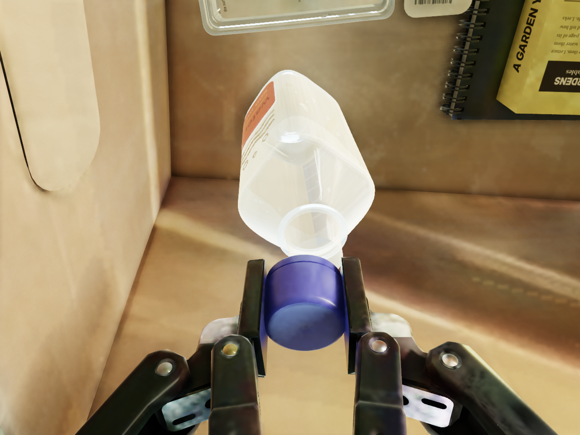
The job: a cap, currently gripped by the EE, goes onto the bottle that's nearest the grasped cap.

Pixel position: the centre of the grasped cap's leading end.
x=304, y=281

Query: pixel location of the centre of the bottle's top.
x=316, y=259

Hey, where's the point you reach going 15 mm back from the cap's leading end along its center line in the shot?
x=304, y=312

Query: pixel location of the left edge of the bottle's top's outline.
x=290, y=263

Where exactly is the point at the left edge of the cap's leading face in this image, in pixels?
x=266, y=285

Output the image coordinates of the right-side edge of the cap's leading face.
x=342, y=278

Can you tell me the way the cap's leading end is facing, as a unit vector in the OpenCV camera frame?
[0.01, -0.60, 0.80]

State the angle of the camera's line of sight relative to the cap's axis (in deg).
45

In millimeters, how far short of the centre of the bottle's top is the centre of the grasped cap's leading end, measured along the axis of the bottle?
23 mm

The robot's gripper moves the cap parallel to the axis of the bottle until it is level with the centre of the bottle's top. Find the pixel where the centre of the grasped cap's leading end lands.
x=299, y=245

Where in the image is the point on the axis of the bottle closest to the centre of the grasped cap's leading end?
x=323, y=296

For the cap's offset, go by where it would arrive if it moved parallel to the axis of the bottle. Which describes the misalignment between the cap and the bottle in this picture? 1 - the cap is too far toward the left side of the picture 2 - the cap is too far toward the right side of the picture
1

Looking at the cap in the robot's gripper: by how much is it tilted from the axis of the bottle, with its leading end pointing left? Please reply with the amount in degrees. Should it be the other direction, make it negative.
-5

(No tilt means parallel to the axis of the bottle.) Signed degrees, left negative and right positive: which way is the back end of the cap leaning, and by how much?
-5°

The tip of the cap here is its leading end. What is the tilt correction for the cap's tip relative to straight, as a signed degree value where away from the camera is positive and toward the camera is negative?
+3°

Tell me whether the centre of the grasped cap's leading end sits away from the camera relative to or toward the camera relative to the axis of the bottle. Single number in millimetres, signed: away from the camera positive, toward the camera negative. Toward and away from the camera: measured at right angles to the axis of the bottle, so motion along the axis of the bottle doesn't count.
-9

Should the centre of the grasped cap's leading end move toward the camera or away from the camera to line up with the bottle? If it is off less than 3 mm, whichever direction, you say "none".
Away
